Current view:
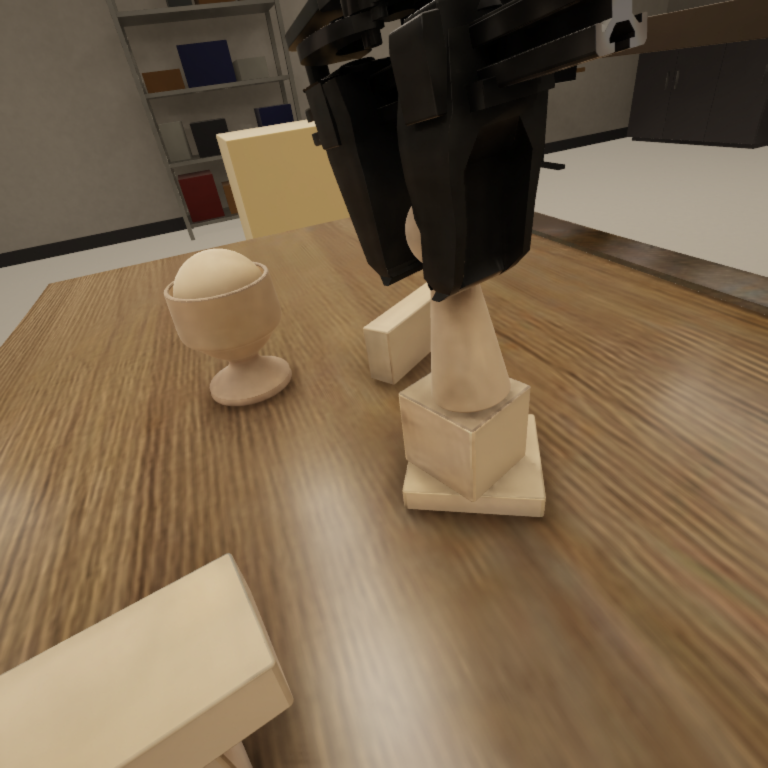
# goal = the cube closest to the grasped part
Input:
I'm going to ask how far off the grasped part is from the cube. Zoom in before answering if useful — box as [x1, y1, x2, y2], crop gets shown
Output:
[370, 230, 610, 470]
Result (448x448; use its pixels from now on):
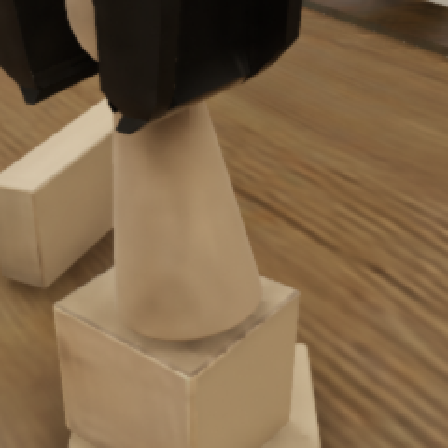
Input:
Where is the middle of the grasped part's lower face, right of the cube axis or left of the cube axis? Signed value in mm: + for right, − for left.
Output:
2.3
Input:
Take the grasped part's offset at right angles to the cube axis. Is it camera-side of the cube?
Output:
Yes.
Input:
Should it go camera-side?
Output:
No.
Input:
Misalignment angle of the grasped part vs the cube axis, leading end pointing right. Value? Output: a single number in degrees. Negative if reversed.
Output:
6
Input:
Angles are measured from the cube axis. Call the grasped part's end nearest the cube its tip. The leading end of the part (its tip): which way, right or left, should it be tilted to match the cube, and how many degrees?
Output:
Left, 6°
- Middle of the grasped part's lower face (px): (187,297)
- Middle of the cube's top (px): (173,297)
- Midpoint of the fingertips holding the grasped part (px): (138,87)
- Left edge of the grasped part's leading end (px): (115,305)
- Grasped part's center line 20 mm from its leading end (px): (171,191)
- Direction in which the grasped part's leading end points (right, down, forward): [0.23, 0.82, 0.52]
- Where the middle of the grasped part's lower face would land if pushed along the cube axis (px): (187,306)
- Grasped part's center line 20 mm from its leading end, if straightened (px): (185,191)
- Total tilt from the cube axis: 6°
